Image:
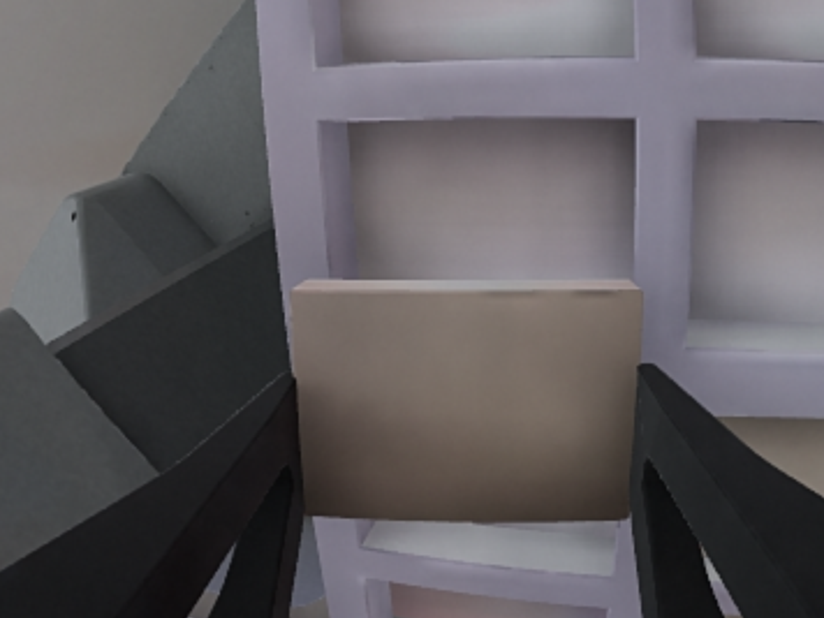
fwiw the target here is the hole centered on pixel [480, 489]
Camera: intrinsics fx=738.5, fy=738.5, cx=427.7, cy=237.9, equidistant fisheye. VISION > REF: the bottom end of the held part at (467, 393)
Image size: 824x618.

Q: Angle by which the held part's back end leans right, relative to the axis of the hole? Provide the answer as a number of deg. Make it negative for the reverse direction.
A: 8

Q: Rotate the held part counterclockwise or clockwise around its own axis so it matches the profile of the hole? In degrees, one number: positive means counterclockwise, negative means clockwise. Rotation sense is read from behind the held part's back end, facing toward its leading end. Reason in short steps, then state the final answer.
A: Across its leading end, its midline runs from (309, 389) to (626, 391)
Matched to the hole, that would run from (309, 391) to (626, 390)
So it's rolled about 1° clockwise
So: 1

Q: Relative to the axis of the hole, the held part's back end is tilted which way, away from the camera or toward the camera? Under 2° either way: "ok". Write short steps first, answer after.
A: Leading end at (467, 393)
10 mm back along its center line: (465, 413)
If it were straight, that would be at (451, 423)
The difference has a component of 13.1 px toward the camera
At about 5.54 px/mm, that's 13.1 / 5.54 = 2.4 mm
Its back end leans asin(2.4 / 10) = 14° that way, so its leading end points away from the camera
So: toward

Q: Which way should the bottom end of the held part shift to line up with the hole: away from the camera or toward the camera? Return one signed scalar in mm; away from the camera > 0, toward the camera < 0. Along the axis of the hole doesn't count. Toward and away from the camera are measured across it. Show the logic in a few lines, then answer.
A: Leading end at (467, 393), hole at (480, 489)
Gap along the axis ≈ 17.5 mm
Pushed straight in, it lands at (489, 349)
Its miss has a component of 133.0 px toward the camera
Scale that way ≈ 4.35 px/mm
Offset = 133.0 / 4.35 = 30.6 mm
So: 30.6

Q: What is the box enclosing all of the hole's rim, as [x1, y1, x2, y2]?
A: [341, 389, 627, 578]

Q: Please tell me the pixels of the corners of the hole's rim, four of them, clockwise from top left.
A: (341, 389), (627, 412), (612, 578), (360, 546)

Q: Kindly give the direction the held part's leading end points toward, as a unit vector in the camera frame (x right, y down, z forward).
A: [0.08, -0.10, 0.99]

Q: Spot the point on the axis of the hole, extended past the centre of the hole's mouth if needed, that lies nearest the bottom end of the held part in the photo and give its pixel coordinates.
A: (459, 542)
